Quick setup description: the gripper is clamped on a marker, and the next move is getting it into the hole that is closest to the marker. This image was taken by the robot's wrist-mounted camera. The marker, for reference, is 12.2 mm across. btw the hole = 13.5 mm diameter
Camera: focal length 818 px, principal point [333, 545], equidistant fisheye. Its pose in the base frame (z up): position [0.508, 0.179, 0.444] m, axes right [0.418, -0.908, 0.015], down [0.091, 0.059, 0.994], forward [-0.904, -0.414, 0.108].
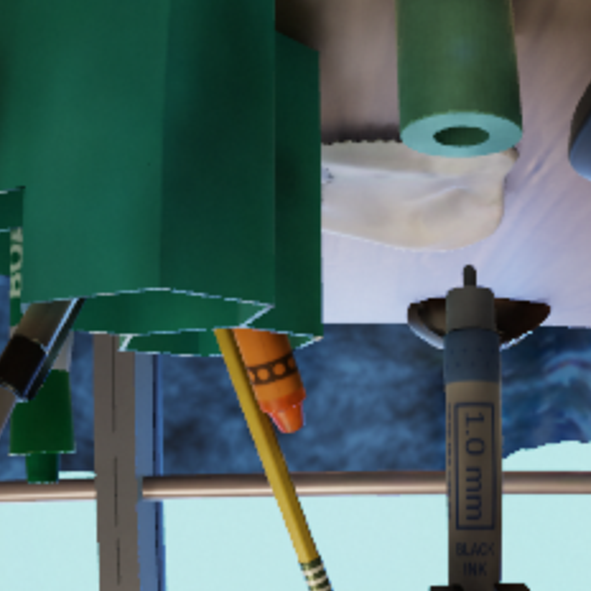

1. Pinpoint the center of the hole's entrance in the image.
[461, 136]
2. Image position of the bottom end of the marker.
[468, 264]
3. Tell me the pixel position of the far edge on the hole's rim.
[462, 146]
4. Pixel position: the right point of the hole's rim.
[490, 136]
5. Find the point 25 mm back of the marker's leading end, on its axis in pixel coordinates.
[472, 375]
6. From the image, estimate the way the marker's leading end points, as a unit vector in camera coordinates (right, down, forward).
[0.00, -1.00, -0.02]
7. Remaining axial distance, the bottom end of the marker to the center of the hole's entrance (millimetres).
34 mm
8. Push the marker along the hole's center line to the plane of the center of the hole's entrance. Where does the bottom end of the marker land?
[462, 122]
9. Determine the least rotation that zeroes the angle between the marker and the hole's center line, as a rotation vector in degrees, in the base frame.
[3, -4, 0]
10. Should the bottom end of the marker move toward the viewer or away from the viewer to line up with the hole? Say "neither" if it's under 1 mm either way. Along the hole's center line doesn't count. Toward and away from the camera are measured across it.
Away
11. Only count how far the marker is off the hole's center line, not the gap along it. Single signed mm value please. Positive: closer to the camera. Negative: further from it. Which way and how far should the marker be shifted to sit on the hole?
-9
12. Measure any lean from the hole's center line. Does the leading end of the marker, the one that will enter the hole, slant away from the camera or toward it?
away
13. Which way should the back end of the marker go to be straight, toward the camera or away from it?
Away from the camera, by 5°.
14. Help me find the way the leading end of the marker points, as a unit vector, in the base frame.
[-0.07, -0.05, -1.00]
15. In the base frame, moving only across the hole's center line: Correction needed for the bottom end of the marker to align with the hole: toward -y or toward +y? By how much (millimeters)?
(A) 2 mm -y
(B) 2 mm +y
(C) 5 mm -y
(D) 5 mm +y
C
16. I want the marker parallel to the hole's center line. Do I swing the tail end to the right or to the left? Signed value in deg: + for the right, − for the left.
0
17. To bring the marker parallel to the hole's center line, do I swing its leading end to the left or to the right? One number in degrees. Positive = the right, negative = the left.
0
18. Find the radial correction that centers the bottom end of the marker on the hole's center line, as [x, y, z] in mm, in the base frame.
[-7.6, -4.8, 0.0]
